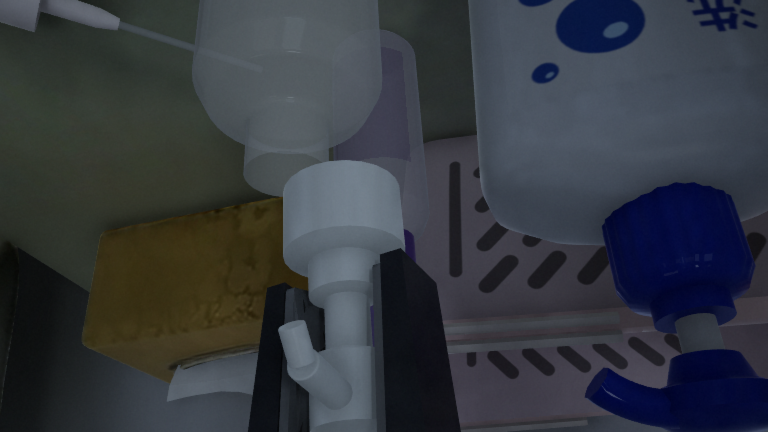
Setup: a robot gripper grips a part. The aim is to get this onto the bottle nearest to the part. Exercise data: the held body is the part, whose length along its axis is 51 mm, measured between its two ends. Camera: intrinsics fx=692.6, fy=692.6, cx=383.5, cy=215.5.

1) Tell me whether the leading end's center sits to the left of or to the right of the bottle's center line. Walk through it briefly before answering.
Leading end at x=341, y=191, bottle at x=287, y=126
Gap along the axis ≈ 20.6 mm
Pushed straight on, it lands at x=340, y=115
Its miss has a component of 52.3 px to the right
Scale that way ≈ 4.33 px/mm
Offset = 52.3 / 4.33 = 12.1 mm
=> Right
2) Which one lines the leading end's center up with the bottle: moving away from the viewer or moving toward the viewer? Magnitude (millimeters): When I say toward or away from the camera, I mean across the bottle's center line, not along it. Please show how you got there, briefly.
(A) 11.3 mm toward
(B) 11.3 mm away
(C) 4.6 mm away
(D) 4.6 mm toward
Leading end at x=341, y=191, bottle at x=287, y=126
Gap along the axis ≈ 20.6 mm
Pushed straight on, it lands at x=340, y=115
Its miss has a component of 12.2 px toward the viewer
Scale that way ≈ 2.63 px/mm
Offset = 12.2 / 2.63 = 4.6 mm
=> C
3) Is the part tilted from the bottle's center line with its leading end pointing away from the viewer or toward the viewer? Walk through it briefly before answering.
If it were straight, the part would be seen about 59° from end-on
It's seen about 56° from end-on
Its tail end leans 59 - 56 = 3° toward the viewer, so its leading end points away from the viewer
=> Away
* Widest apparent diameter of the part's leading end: 116 px
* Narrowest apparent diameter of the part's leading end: 65 px
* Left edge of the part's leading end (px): x=282, y=192
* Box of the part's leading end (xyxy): [282, 156, 399, 222]
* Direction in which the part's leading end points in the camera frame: [-0.06, -0.85, 0.53]
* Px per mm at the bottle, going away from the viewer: 2.6
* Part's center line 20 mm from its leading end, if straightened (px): x=343, y=276
